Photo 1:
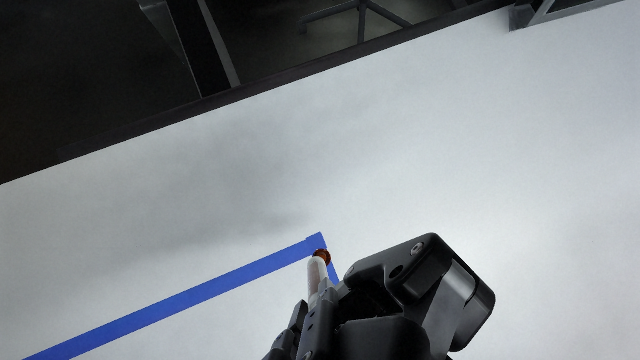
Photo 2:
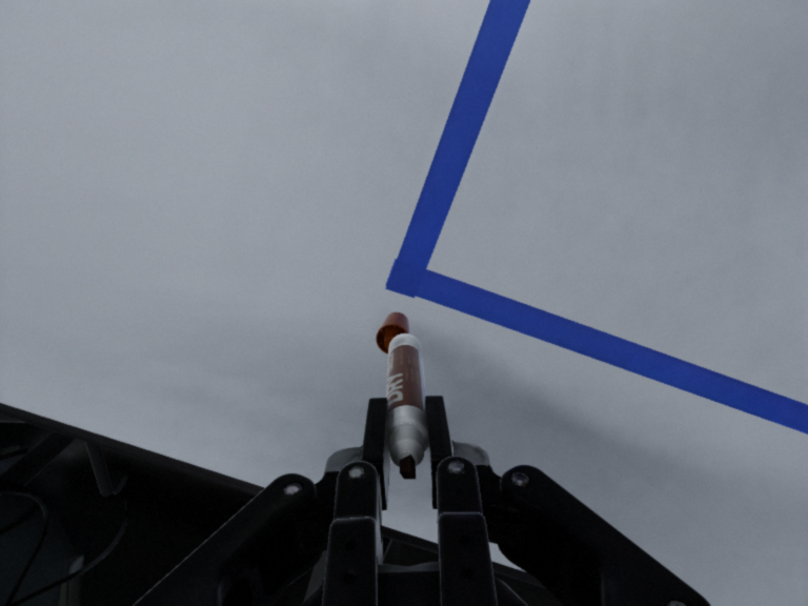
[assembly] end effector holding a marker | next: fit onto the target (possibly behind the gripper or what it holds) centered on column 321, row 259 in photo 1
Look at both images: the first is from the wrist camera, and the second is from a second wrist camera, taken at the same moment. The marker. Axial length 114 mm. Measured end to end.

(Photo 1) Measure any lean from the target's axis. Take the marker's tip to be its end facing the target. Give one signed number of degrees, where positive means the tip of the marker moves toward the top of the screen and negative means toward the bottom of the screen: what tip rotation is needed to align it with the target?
-8
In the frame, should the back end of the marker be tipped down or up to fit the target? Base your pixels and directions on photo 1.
up
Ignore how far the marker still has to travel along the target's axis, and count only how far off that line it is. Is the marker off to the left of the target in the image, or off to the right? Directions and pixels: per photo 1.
It's off to the left.
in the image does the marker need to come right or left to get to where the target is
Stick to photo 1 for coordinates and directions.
right
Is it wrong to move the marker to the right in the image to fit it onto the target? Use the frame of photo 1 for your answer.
No
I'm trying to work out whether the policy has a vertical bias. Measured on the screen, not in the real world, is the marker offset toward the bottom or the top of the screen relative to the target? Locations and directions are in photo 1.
Bottom
